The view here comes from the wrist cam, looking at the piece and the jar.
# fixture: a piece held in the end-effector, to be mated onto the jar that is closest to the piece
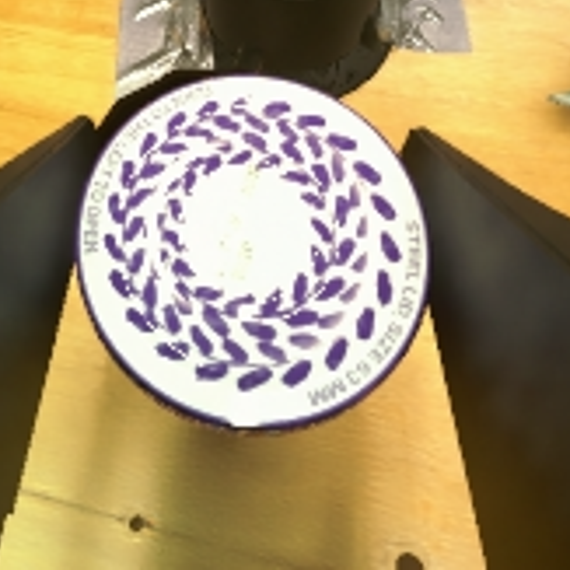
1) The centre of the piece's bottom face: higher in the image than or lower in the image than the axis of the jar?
lower

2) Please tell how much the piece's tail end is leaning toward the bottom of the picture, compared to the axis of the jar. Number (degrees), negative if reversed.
-2

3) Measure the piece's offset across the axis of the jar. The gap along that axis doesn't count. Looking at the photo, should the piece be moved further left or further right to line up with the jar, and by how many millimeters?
Further left, 7 mm

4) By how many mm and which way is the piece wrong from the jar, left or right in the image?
7 mm right

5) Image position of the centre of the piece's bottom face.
[246, 239]

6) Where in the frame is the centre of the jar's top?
[208, 189]

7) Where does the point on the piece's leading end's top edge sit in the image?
[236, 88]

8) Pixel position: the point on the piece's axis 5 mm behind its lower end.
[246, 232]

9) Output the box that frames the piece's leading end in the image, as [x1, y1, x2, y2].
[79, 88, 423, 436]

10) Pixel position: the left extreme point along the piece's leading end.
[78, 242]

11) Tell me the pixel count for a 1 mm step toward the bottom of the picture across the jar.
4.5

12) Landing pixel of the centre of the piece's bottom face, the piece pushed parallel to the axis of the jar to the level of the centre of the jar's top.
[245, 245]

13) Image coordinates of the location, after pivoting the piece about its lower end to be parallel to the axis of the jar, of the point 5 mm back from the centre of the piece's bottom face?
[246, 233]

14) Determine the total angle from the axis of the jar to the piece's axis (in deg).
2
